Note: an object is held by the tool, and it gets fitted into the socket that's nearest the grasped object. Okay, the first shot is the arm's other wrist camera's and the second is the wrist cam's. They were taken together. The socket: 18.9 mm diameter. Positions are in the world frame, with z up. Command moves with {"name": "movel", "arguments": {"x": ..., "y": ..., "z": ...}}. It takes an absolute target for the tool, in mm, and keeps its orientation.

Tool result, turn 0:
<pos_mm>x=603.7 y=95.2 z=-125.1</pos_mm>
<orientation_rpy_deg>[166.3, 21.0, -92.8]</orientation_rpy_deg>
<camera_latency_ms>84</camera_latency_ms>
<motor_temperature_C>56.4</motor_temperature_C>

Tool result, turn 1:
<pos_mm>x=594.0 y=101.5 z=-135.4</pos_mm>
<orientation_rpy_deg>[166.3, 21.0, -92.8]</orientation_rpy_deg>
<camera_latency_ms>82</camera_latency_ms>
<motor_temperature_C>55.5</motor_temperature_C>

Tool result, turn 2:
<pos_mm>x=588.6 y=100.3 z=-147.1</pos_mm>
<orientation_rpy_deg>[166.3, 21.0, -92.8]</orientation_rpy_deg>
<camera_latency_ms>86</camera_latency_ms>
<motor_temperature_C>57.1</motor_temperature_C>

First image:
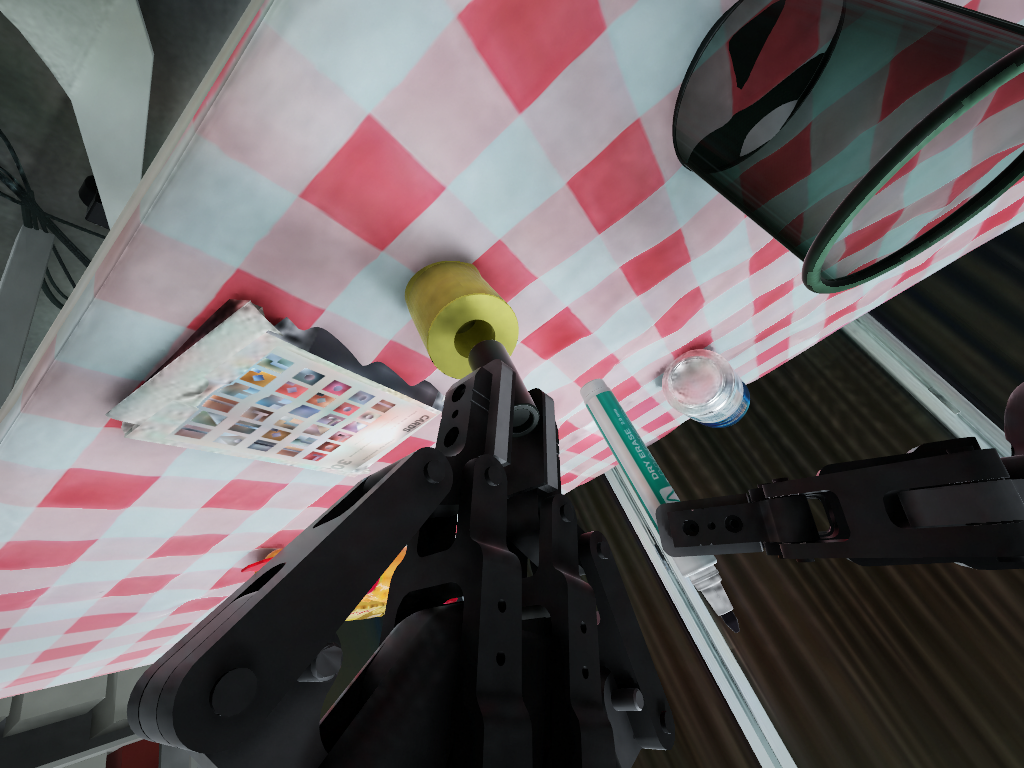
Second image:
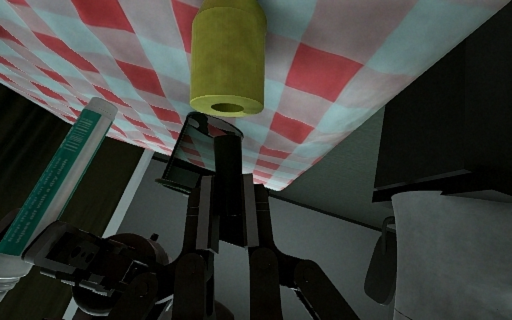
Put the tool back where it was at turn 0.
{"name": "movel", "arguments": {"x": 603.7, "y": 95.2, "z": -125.1}}
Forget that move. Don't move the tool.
{"name": "movel", "arguments": {"x": 588.6, "y": 100.3, "z": -147.1}}
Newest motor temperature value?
57.1 C
